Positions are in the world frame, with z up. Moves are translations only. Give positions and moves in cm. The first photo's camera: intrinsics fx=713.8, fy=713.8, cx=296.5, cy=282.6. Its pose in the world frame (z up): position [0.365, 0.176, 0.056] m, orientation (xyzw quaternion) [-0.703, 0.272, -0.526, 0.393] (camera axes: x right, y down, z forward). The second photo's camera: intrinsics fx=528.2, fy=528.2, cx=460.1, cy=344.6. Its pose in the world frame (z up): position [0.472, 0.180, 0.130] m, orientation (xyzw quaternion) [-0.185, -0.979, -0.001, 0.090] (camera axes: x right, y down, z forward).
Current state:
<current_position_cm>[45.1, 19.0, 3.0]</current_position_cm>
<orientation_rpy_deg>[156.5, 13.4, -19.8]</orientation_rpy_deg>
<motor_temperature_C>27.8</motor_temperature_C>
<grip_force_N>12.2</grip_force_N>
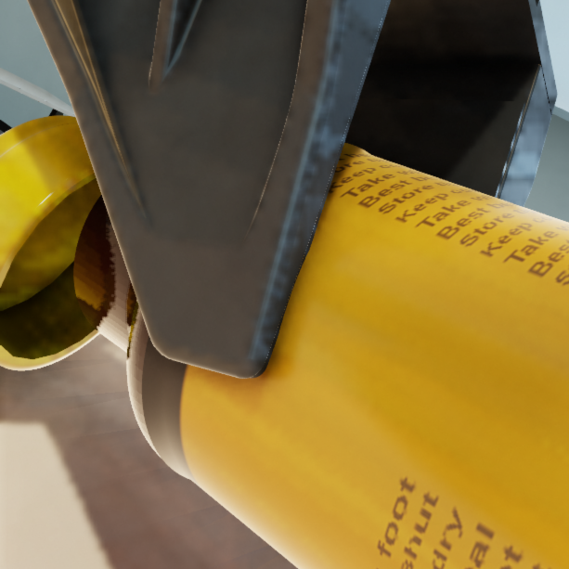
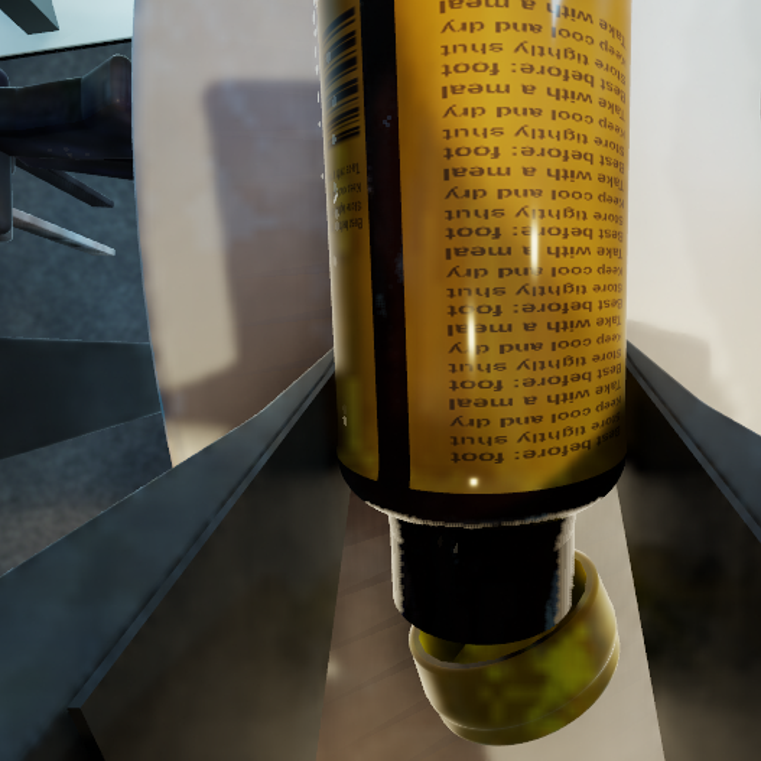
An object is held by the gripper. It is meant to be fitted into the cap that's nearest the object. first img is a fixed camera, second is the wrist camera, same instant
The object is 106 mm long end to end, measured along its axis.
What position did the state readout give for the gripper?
[45.1, 19.0, 3.0]
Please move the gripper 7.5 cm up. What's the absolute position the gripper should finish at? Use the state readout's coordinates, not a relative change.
[45.1, 19.0, 10.5]
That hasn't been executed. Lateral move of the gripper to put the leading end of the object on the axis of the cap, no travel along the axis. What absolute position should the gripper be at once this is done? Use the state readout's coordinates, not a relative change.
[44.8, 19.0, 2.1]
